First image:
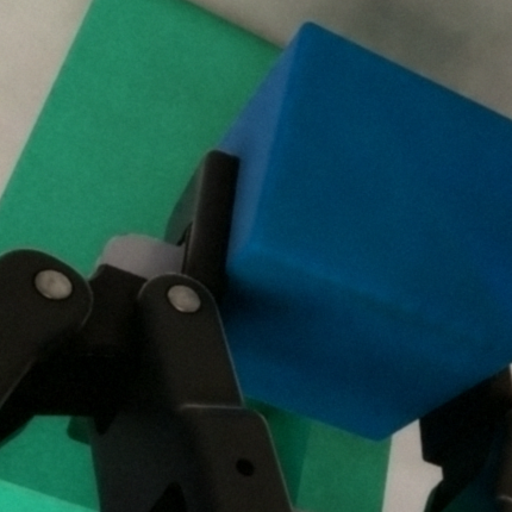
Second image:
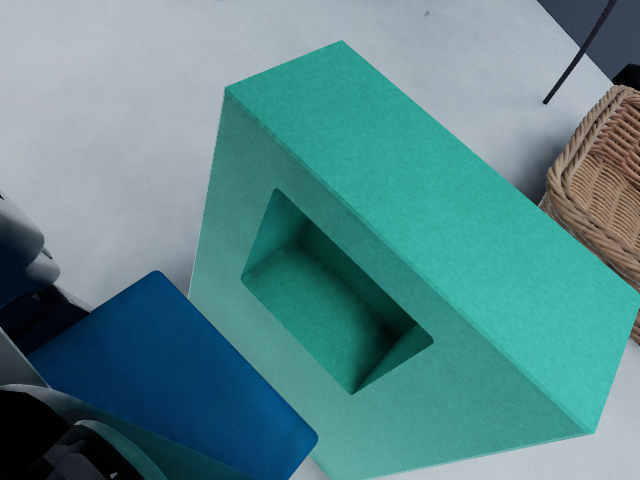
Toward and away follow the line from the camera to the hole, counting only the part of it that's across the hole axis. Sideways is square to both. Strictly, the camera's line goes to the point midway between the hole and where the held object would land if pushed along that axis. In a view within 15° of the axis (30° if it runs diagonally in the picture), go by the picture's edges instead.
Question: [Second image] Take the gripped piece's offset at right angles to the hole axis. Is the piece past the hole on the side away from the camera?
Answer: Yes
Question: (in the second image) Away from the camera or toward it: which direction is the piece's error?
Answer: Away from the camera.
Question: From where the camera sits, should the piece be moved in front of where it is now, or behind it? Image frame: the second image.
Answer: in front
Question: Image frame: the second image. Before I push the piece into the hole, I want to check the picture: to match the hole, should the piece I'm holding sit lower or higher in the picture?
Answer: lower
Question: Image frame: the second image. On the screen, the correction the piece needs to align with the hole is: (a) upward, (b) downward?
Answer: (b) downward
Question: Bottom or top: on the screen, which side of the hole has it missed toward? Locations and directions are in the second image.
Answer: top
